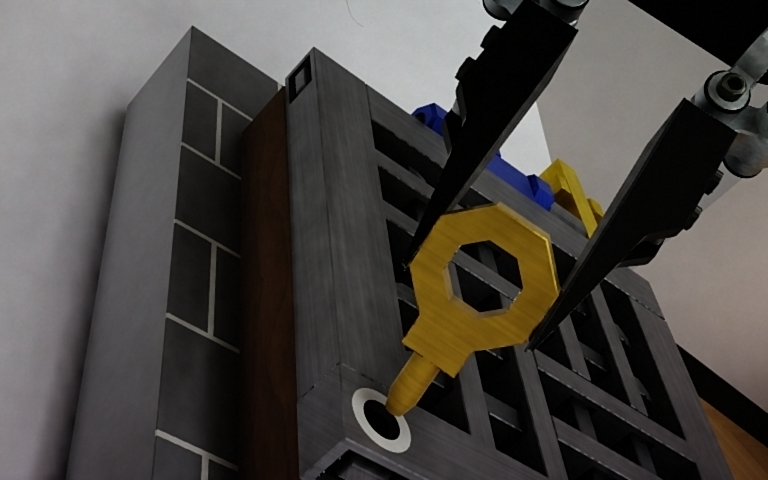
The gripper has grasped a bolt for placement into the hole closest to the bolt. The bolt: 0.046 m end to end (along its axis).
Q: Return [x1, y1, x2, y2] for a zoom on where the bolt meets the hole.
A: [290, 260, 510, 480]
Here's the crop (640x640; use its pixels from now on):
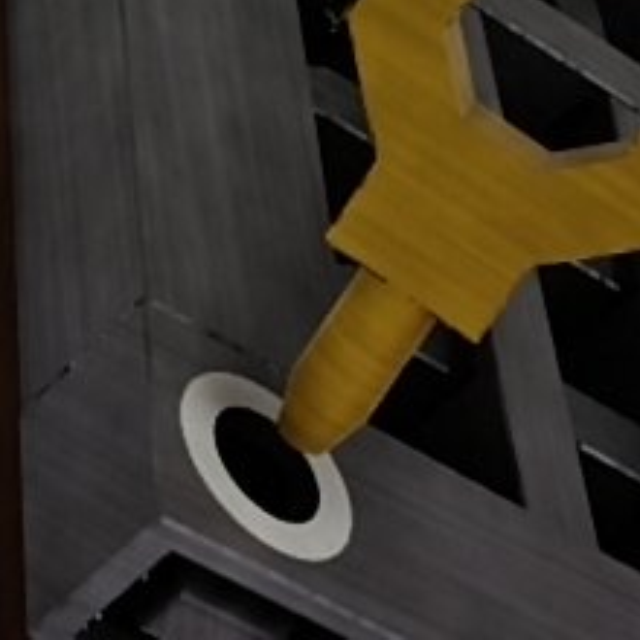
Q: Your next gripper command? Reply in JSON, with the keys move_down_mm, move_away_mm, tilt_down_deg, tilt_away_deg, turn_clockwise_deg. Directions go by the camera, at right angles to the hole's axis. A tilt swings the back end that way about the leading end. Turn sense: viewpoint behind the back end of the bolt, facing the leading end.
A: {"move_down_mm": -0.2, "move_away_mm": -0.1, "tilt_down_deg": 14, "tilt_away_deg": -8, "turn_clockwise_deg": 0}
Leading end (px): (298, 440)
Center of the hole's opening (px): (267, 464)
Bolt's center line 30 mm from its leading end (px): (544, 80)
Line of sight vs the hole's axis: 59 degrees
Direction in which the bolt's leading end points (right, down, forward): [-0.53, 0.81, 0.26]
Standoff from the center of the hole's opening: 3.0 mm
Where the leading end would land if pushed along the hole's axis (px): (269, 465)
